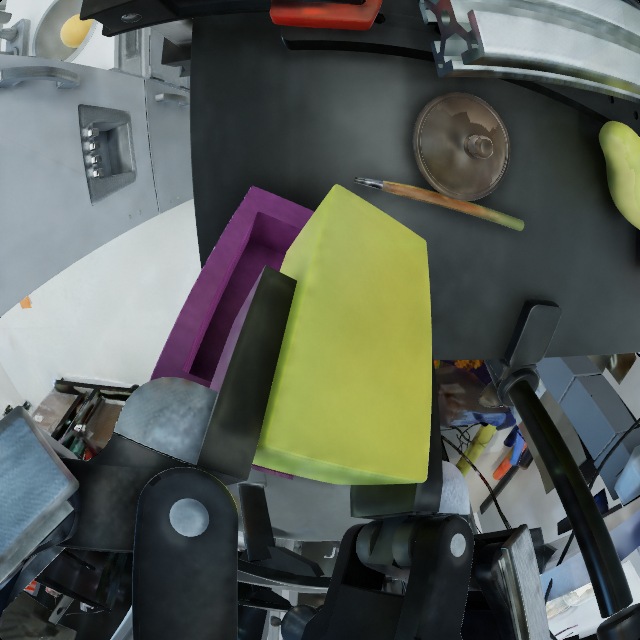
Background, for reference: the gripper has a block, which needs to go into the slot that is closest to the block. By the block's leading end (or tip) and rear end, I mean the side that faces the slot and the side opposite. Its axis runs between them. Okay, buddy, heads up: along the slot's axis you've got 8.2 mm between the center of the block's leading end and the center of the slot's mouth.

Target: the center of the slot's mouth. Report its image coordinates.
(268, 295)
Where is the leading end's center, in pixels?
(308, 356)
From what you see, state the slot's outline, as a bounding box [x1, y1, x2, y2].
[181, 211, 334, 409]
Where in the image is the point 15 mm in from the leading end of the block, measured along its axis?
(338, 334)
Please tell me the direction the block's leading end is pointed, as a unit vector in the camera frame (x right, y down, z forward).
[-0.48, 0.42, 0.77]
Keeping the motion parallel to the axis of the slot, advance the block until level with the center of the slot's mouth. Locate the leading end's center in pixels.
(299, 365)
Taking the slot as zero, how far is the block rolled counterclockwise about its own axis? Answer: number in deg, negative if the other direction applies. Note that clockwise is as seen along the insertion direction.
1
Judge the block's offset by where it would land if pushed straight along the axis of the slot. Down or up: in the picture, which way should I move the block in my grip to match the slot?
up
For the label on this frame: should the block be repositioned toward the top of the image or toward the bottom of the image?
Top
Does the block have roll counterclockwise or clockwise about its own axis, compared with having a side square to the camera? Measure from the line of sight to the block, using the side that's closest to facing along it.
Counterclockwise
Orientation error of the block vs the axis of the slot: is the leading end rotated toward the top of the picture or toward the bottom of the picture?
Down
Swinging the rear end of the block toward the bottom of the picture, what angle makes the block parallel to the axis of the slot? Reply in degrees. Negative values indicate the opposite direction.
4
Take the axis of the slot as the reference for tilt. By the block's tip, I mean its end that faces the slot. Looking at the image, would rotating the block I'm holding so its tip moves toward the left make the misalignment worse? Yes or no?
Yes
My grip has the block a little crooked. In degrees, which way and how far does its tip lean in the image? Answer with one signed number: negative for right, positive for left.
7°
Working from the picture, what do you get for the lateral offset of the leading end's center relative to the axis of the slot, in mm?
22.8
